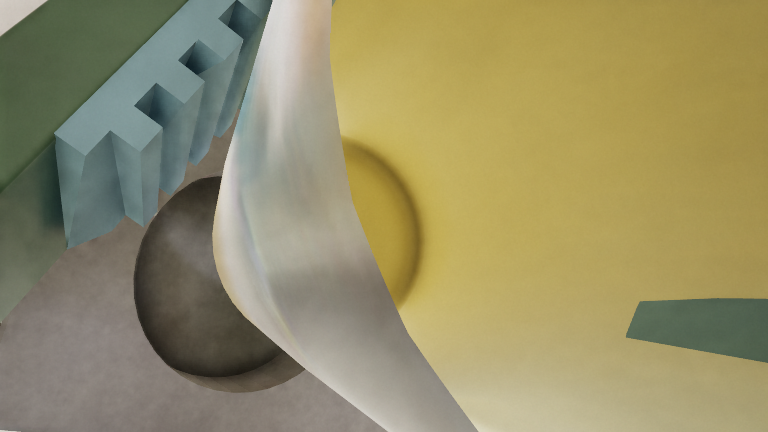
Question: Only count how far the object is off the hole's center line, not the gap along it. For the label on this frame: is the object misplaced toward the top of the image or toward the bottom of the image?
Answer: Top
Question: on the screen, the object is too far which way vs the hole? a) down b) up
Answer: b
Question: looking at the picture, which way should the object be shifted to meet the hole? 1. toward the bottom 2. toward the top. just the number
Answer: 1
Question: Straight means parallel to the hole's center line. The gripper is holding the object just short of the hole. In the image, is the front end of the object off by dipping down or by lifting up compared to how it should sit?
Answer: down
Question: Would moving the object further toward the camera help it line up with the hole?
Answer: Yes
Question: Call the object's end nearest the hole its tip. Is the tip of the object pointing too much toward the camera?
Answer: No
